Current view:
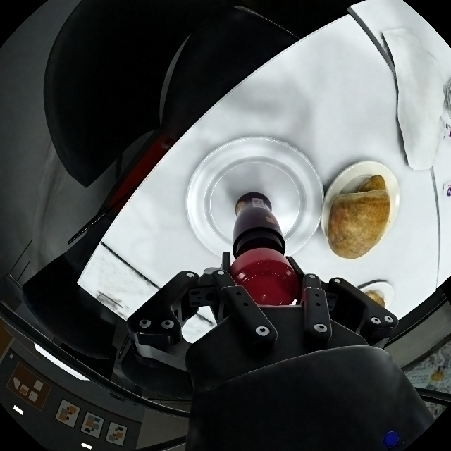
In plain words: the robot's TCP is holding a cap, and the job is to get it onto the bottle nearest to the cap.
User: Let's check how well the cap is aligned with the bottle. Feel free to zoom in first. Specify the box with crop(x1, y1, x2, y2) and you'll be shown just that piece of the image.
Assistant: crop(190, 190, 310, 310)
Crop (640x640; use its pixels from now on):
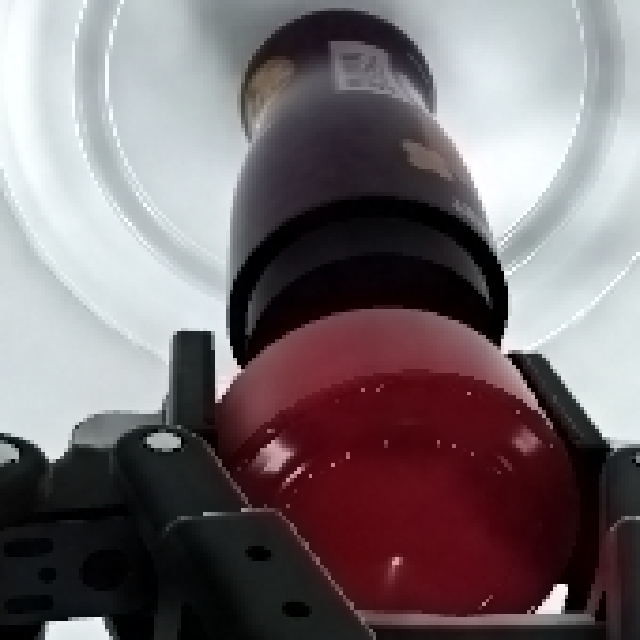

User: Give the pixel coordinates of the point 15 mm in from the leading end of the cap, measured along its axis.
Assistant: (388, 520)

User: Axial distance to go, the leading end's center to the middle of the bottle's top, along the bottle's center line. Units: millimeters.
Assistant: 23.7 mm

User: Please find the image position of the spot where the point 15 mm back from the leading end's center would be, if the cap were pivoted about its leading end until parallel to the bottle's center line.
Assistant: (380, 539)

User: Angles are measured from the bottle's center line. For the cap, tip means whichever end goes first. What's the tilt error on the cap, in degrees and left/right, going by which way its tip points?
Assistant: 5° left

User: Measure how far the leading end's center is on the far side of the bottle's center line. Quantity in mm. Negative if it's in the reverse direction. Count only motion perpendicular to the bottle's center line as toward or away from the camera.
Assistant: 0.0

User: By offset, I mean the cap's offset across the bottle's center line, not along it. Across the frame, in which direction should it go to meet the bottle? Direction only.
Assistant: right

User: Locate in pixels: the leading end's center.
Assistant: (372, 463)

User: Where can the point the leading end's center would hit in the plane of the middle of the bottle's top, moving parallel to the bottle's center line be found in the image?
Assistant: (361, 363)

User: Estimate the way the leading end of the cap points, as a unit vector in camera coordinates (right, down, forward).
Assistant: [0.02, -0.27, 0.96]

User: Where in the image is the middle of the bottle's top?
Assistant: (374, 362)

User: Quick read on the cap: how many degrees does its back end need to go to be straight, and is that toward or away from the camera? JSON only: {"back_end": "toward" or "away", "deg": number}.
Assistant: {"back_end": "away", "deg": 12}

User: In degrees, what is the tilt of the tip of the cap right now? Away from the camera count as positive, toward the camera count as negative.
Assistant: +12°
